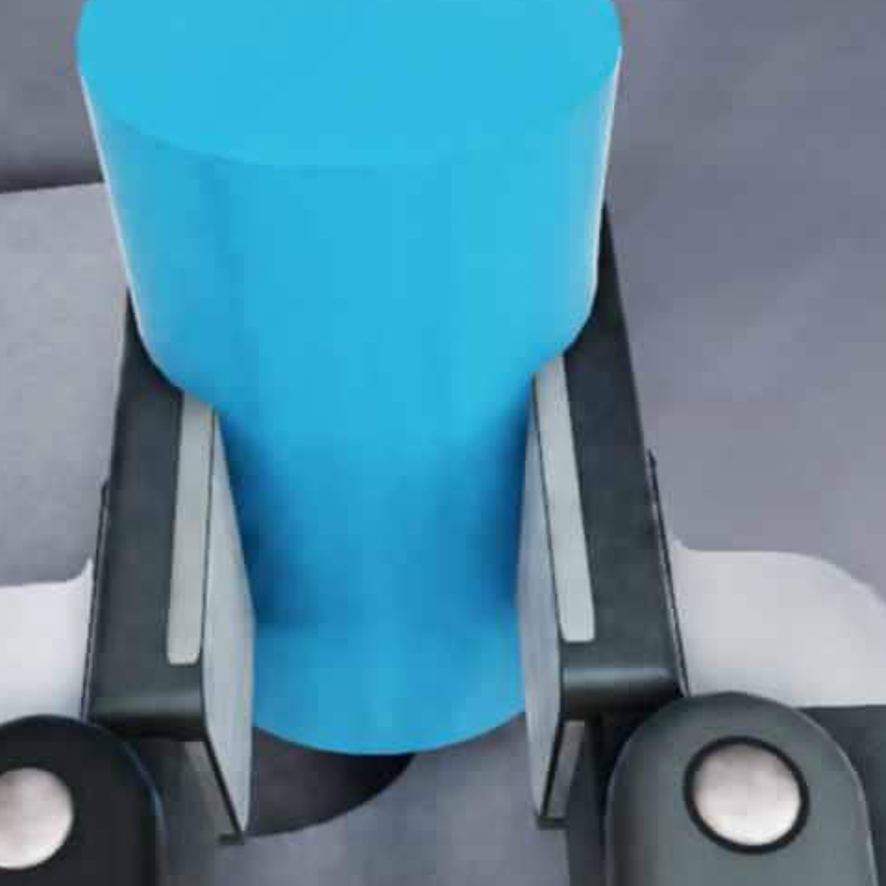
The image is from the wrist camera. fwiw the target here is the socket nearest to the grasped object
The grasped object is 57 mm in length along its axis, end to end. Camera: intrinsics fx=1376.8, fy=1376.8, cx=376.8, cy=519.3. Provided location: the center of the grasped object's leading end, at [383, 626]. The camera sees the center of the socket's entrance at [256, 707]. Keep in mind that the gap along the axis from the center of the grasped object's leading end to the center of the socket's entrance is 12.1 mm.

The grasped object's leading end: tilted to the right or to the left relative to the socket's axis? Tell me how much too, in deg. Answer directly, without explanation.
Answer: Left, 2 degrees

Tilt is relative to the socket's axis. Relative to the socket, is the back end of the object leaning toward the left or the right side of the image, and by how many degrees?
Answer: Toward the right side, 2 degrees

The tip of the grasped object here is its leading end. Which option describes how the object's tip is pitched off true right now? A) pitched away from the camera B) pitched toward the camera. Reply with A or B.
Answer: B

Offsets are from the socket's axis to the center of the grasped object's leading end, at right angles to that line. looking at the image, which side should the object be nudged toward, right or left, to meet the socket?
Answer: left

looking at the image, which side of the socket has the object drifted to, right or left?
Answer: right

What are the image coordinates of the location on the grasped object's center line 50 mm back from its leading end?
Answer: [378, 140]

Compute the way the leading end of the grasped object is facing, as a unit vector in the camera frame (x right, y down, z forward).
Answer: [0.01, 0.61, 0.79]

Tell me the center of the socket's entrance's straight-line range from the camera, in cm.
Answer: 12.8 cm

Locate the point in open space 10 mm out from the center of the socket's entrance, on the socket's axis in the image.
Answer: [244, 656]

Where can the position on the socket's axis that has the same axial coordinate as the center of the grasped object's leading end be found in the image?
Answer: [241, 645]

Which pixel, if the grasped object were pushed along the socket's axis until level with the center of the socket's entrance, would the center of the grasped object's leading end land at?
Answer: [387, 689]

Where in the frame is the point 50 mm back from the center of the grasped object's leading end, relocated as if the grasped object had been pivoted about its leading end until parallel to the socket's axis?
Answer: [356, 187]

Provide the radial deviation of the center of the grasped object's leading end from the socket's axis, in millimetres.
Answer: 12.2 mm
